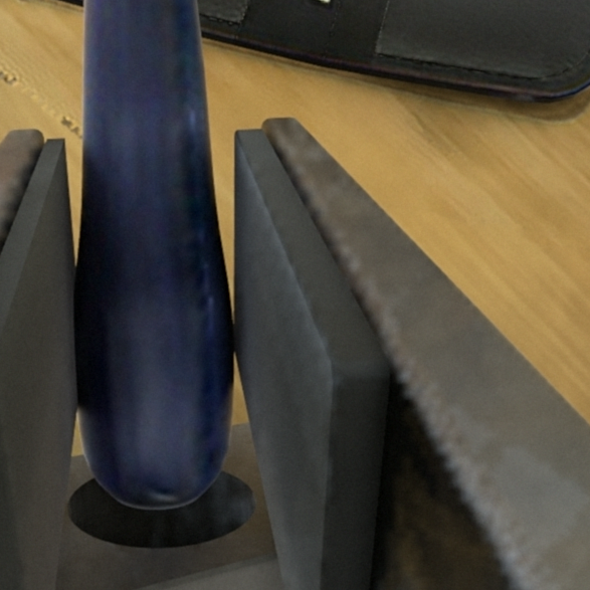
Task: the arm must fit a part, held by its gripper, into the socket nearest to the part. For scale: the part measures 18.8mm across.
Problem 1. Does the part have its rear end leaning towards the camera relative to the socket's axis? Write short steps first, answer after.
Leading end at (159, 498)
50 mm back along its center line: (134, 66)
If it were straight, that would be at (141, 62)
The difference has a component of 2.8 px away from the camera
At about 0.75 px/mm, that's 2.8 / 0.75 = 3.7 mm
Its rear end leans asin(3.7 / 50) = 4° that way, so its leading end points towards the camera
Final answer: no
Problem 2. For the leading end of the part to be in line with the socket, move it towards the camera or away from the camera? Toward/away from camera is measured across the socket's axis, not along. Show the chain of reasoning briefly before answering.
Leading end at (159, 498), socket at (161, 500)
Gap along the axis ≈ 1.2 mm
Pushed straight in, it lands at (159, 507)
Its miss has a component of 6.8 px towards the camera
Scale that way ≈ 3.79 px/mm
Offset = 6.8 / 3.79 = 1.8 mm
Final answer: away
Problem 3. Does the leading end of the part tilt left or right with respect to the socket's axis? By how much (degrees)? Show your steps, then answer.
Leading end at (159, 498)
50 mm back along its center line: (134, 66)
If it were straight, that would be at (141, 62)
The difference has a component of 6.6 px left
At about 9.14 px/mm, that's 6.6 / 9.14 = 0.7 mm
Its rear end leans asin(0.7 / 50) = 1° that way, so its leading end points right
Final answer: right, 1°
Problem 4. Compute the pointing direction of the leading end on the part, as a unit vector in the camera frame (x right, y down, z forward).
[0.06, 0.99, 0.11]
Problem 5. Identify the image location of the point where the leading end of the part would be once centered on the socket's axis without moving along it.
(161, 491)
